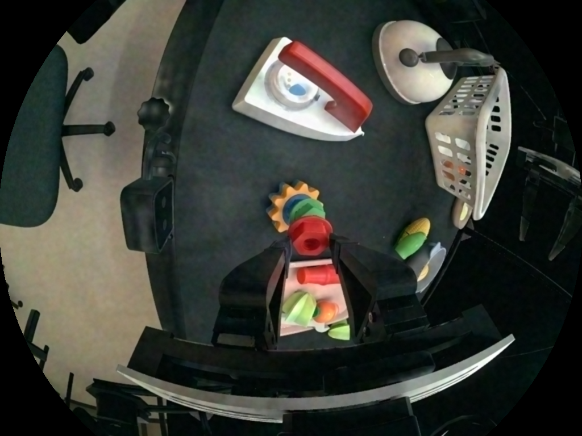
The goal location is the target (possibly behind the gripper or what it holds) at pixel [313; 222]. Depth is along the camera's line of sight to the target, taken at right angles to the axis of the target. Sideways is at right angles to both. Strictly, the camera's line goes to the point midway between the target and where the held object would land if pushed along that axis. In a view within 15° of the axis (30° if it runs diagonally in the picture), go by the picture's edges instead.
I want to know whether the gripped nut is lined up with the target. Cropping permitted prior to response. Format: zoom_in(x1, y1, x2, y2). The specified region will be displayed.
zoom_in(250, 170, 350, 270)
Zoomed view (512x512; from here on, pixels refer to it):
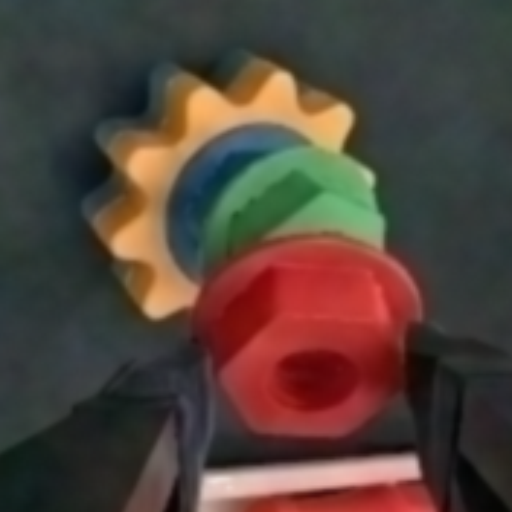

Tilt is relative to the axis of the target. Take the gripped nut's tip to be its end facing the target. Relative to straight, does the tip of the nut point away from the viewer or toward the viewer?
away

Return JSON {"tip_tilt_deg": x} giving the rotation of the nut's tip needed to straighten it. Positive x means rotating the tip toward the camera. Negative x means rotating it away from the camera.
{"tip_tilt_deg": 6}

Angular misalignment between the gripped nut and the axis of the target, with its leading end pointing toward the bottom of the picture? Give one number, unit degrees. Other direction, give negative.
-26

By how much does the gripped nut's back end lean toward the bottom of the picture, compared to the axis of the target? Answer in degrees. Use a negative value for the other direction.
+26

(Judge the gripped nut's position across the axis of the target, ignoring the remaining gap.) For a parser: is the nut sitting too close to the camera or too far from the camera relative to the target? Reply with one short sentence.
It is too close to the camera.

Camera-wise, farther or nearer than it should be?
Nearer
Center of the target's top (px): [322, 267]
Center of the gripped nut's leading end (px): [305, 320]
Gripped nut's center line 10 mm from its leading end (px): [311, 368]
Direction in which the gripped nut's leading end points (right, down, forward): [-0.01, -0.63, 0.78]
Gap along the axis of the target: 15 mm
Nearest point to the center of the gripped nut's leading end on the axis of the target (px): [368, 306]
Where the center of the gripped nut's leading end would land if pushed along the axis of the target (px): [262, 279]
